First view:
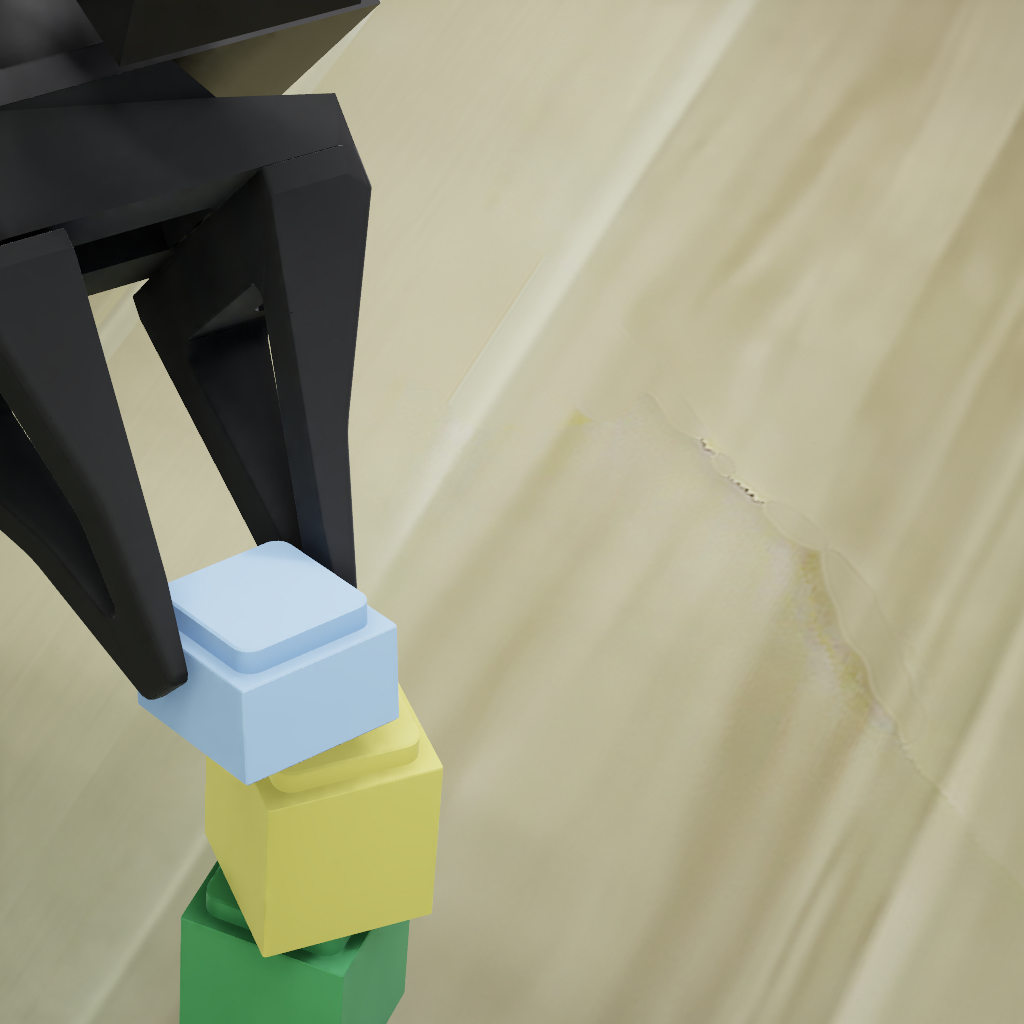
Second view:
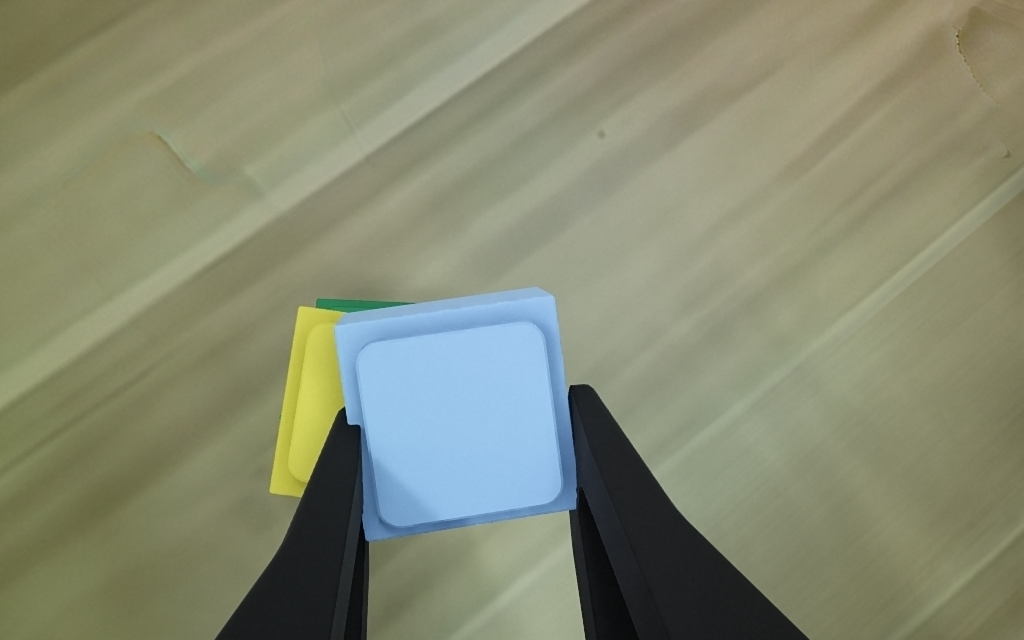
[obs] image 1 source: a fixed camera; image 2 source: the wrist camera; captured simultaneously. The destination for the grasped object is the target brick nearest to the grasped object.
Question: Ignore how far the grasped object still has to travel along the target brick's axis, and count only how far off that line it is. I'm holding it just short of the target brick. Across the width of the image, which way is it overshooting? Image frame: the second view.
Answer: To the right.
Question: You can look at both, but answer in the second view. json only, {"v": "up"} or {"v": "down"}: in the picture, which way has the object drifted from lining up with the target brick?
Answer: {"v": "up"}
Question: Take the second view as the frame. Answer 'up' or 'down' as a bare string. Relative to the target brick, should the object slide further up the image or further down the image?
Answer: down
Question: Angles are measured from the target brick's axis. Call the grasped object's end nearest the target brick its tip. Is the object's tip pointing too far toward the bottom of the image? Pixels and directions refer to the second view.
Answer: No
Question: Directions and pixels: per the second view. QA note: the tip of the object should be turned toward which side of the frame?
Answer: Left
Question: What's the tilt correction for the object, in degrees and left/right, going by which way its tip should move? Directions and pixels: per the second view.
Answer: 2° left
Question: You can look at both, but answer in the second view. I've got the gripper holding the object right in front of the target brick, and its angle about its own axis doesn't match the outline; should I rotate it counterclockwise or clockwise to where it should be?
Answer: Rotate it 16° clockwise.
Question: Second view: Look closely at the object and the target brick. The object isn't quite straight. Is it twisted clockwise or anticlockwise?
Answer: anticlockwise
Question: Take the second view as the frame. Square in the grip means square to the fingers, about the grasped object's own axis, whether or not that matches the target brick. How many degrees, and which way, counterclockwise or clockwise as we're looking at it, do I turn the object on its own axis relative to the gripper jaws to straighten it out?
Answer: 6 degrees clockwise
